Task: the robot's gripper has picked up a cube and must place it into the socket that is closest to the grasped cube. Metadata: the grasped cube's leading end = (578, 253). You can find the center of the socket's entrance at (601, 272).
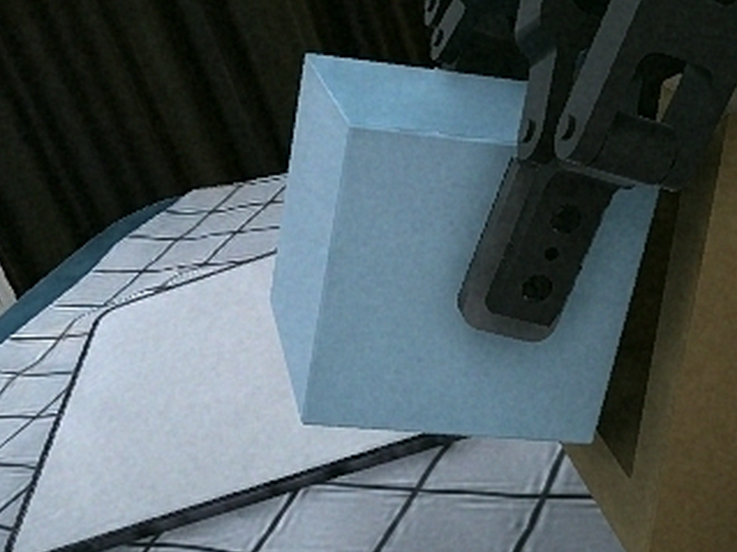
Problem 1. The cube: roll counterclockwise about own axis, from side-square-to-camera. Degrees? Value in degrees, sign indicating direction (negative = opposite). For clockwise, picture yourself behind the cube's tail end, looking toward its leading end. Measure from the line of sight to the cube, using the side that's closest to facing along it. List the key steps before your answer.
Across its leading end, its midline runs from (548, 378) to (612, 117)
Square to the camera, that would run from (564, 392) to (593, 113)
So it's rolled about 19° clockwise
So: -19
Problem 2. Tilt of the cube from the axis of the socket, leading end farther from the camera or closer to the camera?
farther
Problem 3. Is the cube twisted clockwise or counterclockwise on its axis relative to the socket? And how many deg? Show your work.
Across its leading end, its midline runs from (548, 378) to (612, 117)
Matched to the socket, that would run from (549, 380) to (610, 116)
So it's rolled about 2° clockwise
So: clockwise, 2°
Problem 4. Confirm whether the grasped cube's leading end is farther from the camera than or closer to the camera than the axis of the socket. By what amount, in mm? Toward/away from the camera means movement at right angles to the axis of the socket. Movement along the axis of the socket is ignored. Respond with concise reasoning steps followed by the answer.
Leading end at (578, 253), socket at (601, 272)
Gap along the axis ≈ 5.5 mm
Pushed straight in, it lands at (599, 254)
Its miss has a component of 2.0 px farther from the camera
Scale that way ≈ 1.39 px/mm
Offset = 2.0 / 1.39 = 1.4 mm
So: farther, 1.4 mm
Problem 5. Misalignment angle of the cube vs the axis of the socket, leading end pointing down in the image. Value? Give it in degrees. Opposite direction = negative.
4
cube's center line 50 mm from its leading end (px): (387, 235)
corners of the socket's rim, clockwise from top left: (575, 91), (685, 165), (630, 481), (540, 348)
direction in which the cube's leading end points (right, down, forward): [0.98, 0.08, 0.19]
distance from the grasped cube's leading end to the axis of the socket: 4.7 mm
